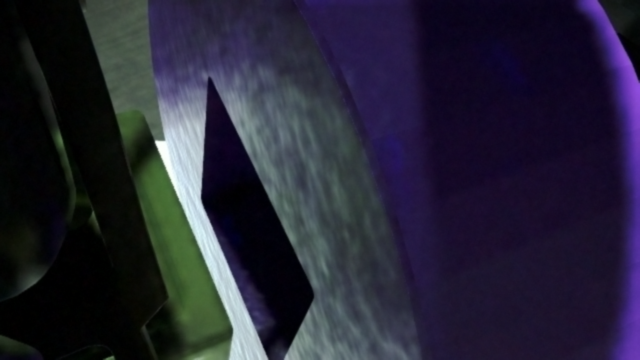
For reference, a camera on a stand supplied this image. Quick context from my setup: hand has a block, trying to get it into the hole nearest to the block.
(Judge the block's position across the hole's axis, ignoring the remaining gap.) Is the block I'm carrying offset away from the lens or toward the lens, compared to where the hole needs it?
It's offset away from the lens.
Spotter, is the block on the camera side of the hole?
No
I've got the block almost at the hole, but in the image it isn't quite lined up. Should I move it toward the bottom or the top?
top
